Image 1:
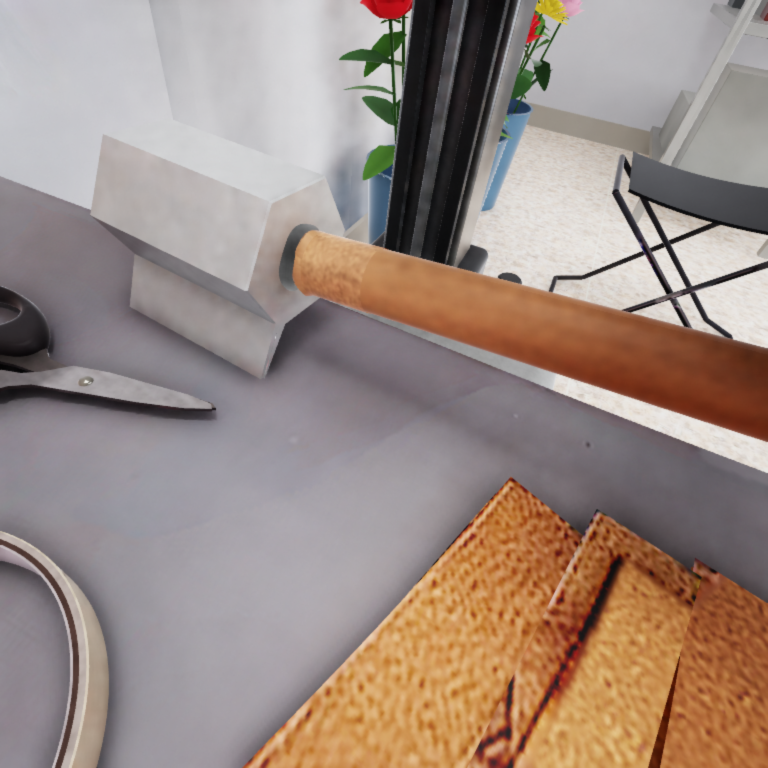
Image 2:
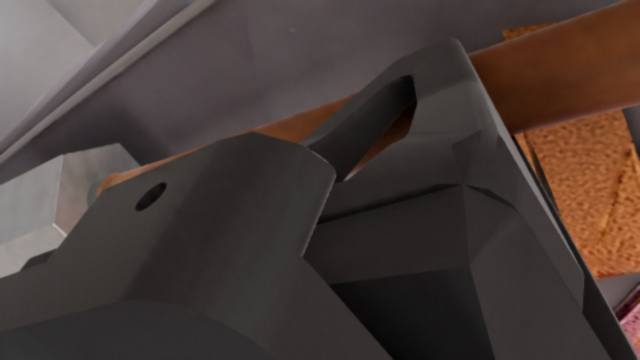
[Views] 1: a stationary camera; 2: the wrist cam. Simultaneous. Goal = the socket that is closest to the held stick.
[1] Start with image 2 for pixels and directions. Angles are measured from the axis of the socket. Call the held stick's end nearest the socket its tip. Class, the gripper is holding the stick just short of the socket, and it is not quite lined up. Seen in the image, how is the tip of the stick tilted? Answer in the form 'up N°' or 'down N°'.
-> up 3°
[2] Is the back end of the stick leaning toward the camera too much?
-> Yes
